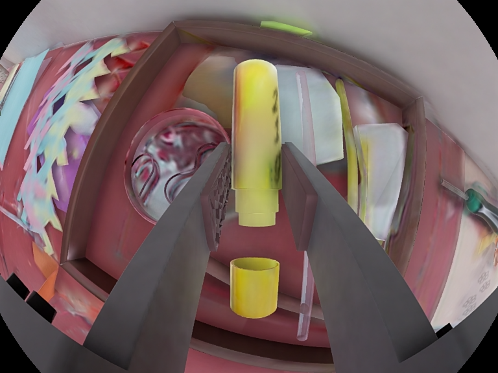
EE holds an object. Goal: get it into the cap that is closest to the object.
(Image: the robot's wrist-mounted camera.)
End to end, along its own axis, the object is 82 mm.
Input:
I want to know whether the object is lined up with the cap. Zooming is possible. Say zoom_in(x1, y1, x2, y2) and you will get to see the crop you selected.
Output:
zoom_in(110, 90, 390, 370)
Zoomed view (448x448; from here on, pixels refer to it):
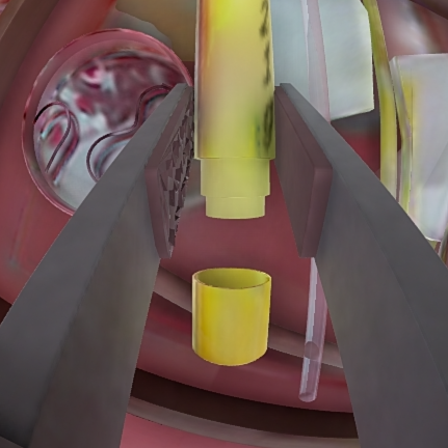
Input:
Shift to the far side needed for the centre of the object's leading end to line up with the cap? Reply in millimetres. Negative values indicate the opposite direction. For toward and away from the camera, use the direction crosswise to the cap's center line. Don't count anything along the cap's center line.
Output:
+2
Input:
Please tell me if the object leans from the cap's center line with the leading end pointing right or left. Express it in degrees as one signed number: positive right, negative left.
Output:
+1.4
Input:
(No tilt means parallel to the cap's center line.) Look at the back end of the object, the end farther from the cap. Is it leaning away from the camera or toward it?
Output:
Toward it
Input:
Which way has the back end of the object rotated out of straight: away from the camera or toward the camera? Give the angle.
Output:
Toward the camera, 2.5°
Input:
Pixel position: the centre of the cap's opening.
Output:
(232, 277)
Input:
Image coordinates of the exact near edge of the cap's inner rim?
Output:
(231, 288)
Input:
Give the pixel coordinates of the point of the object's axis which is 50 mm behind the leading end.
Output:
(234, 51)
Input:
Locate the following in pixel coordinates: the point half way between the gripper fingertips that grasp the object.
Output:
(233, 114)
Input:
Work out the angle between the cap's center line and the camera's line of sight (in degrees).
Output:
73.1°
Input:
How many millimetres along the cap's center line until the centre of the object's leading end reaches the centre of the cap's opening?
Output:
20 mm
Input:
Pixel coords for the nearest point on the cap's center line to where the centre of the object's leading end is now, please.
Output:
(233, 213)
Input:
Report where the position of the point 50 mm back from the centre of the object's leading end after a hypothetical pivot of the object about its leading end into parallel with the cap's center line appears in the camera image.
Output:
(237, 53)
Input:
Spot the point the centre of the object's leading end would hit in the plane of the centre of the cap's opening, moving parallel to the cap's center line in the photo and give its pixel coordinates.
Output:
(233, 279)
